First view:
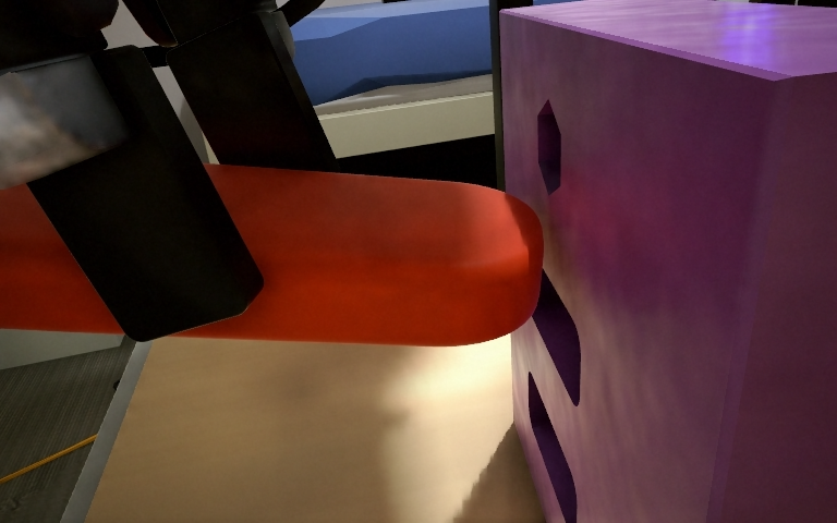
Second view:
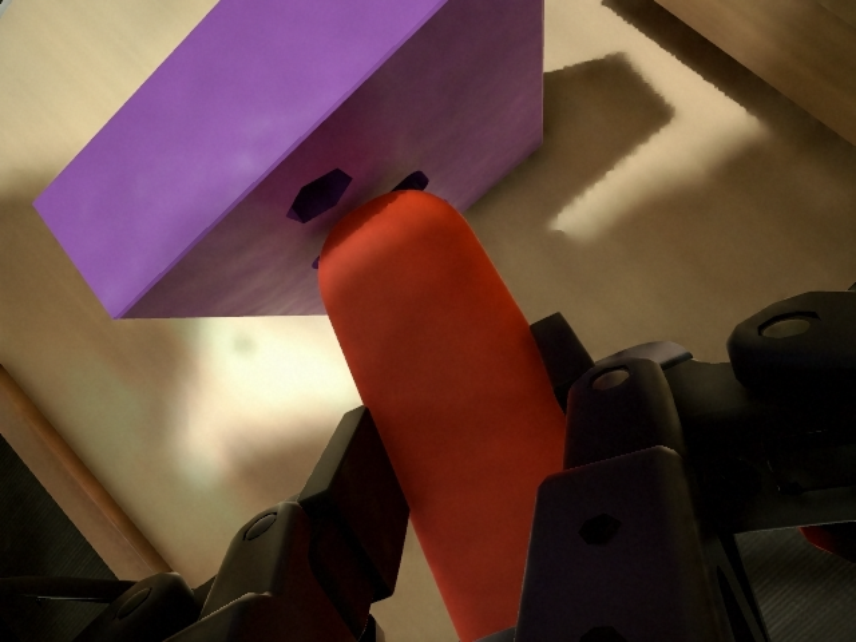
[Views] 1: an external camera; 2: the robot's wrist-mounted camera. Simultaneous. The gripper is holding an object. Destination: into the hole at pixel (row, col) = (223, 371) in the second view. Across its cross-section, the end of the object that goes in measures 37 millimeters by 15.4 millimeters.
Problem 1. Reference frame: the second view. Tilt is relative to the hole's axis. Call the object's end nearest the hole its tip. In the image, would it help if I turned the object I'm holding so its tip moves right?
No
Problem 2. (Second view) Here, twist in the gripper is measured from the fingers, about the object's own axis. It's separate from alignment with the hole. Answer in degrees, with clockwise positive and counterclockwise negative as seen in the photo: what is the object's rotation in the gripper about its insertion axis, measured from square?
+2.5°
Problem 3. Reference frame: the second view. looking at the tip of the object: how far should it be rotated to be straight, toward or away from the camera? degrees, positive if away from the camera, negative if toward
-4.4°
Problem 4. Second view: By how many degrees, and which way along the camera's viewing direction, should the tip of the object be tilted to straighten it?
4.4° toward the camera
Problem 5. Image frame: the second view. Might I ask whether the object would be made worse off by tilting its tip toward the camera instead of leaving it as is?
No
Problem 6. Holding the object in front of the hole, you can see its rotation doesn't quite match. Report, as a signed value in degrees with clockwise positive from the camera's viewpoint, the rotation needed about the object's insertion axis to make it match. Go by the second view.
-4.1 degrees
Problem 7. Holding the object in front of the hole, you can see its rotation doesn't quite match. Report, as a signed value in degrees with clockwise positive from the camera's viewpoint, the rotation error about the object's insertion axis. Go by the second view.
+4.1 degrees
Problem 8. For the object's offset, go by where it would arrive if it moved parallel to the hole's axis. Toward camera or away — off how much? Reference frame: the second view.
14.2 mm toward the camera.
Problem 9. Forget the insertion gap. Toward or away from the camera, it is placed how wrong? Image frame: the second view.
Too much toward the camera
